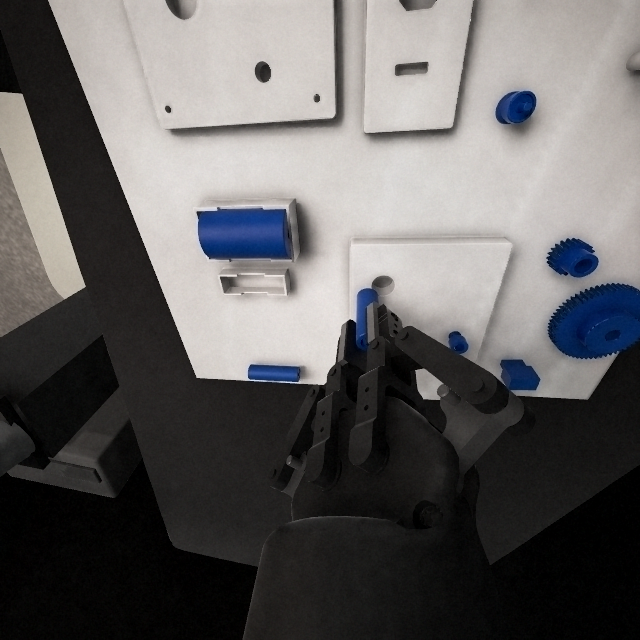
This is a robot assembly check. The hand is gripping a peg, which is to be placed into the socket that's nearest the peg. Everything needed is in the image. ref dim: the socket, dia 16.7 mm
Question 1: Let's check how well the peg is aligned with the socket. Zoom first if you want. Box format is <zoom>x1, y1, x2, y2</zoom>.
<zoom>330, 240, 430, 340</zoom>
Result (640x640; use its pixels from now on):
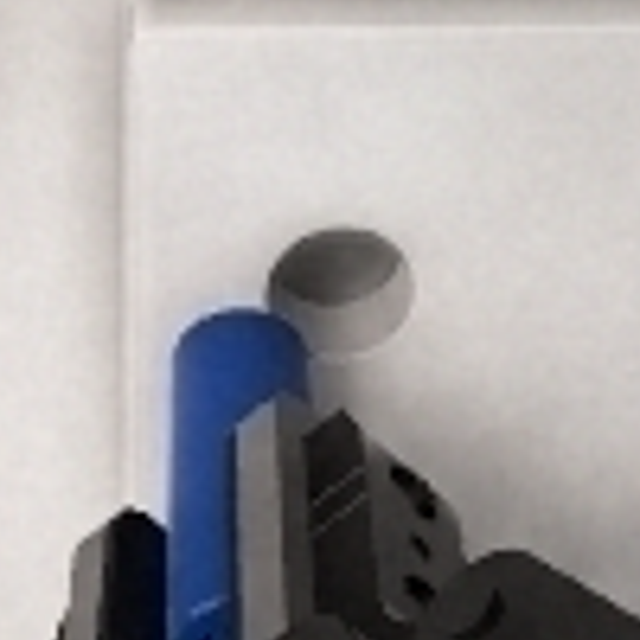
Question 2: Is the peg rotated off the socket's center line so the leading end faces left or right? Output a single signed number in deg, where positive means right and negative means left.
-0.3
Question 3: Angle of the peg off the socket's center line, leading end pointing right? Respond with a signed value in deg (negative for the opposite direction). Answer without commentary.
-0.3
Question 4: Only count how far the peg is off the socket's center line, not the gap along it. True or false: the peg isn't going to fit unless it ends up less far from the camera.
True
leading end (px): [239, 363]
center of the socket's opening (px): [340, 295]
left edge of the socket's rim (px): [266, 301]
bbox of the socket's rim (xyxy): [266, 228, 415, 359]
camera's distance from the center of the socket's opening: 22.4 cm
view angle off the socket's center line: 27.5 deg
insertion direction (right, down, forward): [0.12, -0.56, 0.82]
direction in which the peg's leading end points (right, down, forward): [0.10, -0.65, 0.75]
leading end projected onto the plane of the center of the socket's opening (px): [239, 352]
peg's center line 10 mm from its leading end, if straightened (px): [240, 407]
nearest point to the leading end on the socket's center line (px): [341, 306]
